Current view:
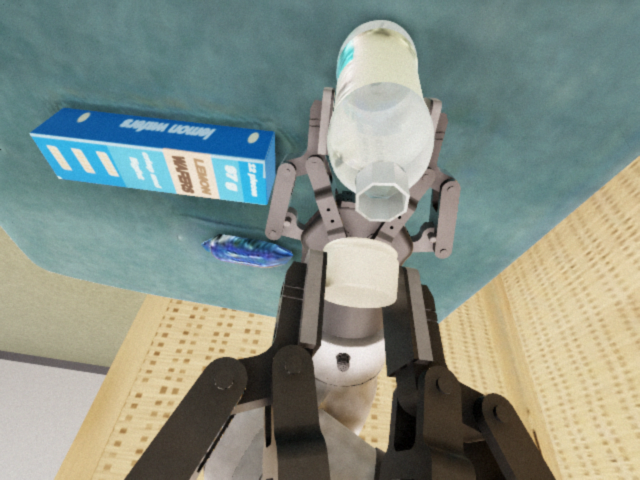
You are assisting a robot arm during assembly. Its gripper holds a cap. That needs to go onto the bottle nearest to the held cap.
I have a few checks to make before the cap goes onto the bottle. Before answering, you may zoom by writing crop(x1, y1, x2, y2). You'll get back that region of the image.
crop(280, 120, 470, 310)
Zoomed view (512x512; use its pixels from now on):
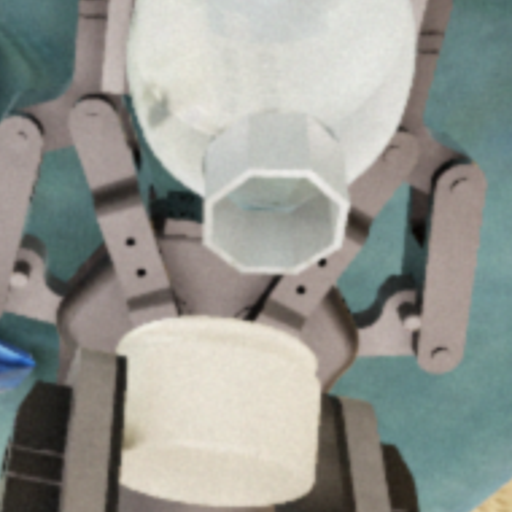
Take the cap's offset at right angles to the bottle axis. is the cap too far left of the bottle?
yes
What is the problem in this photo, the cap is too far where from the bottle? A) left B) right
A
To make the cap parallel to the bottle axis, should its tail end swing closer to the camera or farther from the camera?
closer
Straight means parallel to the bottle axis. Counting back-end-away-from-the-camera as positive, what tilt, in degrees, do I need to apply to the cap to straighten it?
-15 degrees
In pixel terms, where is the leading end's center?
(215, 359)
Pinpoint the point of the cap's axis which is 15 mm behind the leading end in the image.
(208, 454)
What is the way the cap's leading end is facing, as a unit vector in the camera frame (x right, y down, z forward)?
[0.12, -0.90, 0.42]
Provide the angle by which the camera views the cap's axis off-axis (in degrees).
67°
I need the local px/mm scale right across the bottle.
6.0
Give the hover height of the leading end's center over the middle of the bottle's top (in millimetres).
29.2 mm
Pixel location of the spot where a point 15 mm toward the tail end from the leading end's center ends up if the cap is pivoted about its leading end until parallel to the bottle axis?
(213, 443)
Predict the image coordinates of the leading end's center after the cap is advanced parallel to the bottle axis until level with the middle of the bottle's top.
(217, 227)
